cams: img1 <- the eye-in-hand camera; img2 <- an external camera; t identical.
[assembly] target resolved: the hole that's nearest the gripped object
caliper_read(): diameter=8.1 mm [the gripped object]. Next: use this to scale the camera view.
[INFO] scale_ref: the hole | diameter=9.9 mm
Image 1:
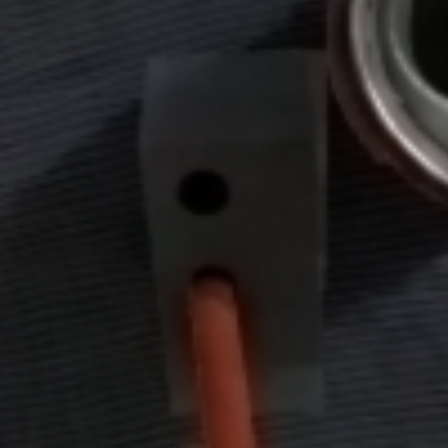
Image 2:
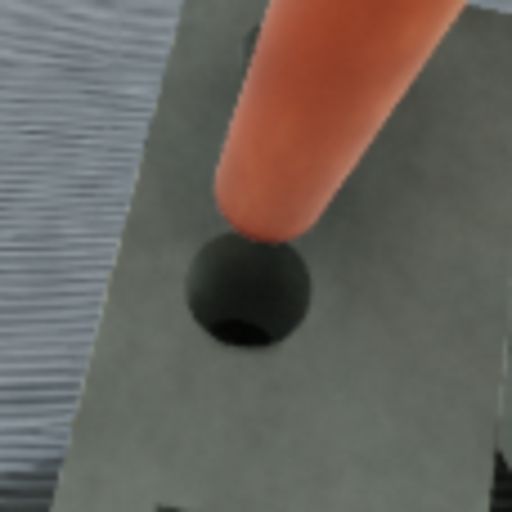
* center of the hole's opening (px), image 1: [212, 286]
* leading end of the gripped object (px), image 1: [210, 290]
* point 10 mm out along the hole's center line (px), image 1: [211, 316]
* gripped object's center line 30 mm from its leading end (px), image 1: [225, 407]
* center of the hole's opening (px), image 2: [248, 287]
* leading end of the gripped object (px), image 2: [268, 190]
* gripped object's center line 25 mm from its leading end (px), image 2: [338, 47]
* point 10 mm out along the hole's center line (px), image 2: [259, 232]
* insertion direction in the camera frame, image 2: [-0.05, 0.38, 0.92]
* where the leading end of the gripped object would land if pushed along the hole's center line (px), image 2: [259, 236]
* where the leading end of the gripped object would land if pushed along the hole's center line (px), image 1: [210, 268]
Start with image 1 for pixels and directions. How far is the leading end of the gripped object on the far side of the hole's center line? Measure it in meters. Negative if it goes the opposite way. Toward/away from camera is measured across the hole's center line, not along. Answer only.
-0.0044
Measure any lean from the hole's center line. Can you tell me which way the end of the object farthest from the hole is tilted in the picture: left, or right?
Right
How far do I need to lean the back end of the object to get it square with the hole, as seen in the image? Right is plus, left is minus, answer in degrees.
-6°
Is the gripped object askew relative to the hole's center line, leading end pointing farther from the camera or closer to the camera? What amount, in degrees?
closer, 9 degrees
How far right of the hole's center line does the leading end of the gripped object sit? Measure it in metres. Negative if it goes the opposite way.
-0.0003
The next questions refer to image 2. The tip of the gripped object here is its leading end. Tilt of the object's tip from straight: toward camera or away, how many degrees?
Away, 10°
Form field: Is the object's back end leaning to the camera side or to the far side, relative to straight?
The back end leans 10° to the camera side.
